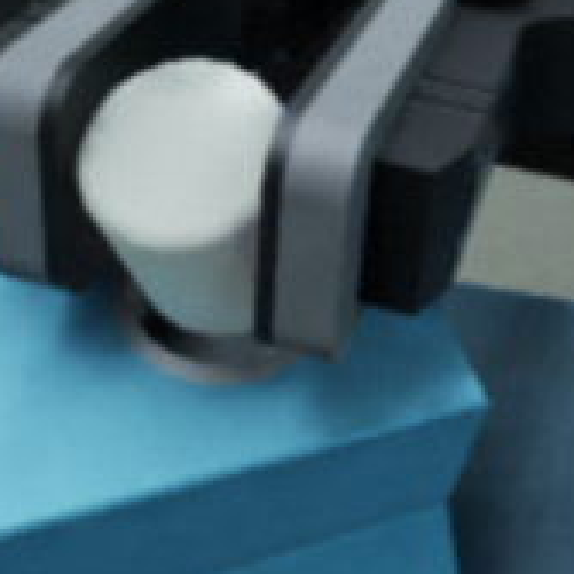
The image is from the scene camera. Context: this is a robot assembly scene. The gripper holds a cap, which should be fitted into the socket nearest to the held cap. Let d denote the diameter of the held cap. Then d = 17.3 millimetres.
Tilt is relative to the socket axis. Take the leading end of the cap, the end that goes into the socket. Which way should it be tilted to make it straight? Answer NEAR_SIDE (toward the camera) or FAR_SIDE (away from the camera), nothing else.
NEAR_SIDE

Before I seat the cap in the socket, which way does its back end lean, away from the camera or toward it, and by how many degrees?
Toward the camera, by 17 degrees.

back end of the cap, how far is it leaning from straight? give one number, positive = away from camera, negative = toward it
-17°

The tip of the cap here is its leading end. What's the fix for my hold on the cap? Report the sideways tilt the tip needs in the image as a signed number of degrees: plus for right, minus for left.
-13°

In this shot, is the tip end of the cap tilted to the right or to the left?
It's tilted to the right.

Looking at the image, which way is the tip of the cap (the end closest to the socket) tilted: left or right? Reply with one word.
right
